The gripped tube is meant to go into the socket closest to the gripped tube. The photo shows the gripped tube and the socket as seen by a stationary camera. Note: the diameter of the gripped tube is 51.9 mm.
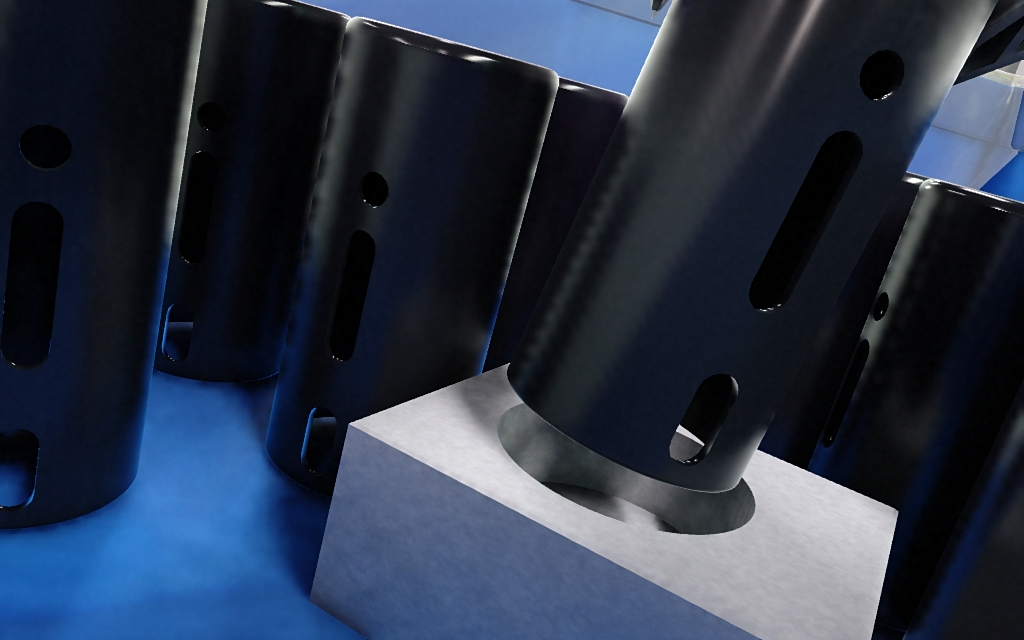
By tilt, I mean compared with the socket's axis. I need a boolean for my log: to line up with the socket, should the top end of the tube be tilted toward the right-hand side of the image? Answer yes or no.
no
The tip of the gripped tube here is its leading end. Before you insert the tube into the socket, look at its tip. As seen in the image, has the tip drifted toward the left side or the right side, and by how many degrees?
The left side, 7.8 degrees
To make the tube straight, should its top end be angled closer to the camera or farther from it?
It should be angled closer to the camera.
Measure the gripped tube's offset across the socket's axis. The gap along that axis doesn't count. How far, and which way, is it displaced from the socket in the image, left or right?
3 mm left
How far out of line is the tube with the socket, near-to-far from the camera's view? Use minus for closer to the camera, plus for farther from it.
-1 mm
